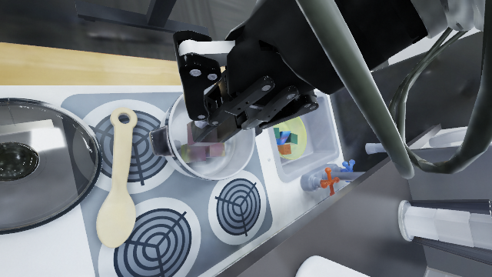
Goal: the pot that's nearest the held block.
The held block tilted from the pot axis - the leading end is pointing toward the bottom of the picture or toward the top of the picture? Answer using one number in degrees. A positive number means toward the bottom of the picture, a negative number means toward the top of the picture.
1

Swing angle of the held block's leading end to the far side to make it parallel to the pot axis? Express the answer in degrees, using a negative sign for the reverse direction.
2

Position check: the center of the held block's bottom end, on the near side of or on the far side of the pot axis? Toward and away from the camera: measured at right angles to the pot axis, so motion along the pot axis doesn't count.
Near side

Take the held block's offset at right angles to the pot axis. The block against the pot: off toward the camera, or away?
toward the camera

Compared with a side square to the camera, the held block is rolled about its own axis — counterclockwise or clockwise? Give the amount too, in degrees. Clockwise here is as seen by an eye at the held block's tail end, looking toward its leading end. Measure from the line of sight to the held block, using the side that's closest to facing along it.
23° clockwise

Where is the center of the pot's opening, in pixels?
[218, 130]

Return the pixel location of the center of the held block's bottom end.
[197, 135]

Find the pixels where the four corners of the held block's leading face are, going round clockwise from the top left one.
[186, 123], [206, 125], [208, 146], [187, 146]

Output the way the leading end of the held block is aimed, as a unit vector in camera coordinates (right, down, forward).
[-0.62, 0.17, 0.77]

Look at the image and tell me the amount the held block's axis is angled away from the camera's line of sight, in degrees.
28

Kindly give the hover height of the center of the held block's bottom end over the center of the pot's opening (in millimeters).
5.7

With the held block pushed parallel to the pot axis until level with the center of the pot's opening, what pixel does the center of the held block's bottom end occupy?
[195, 136]
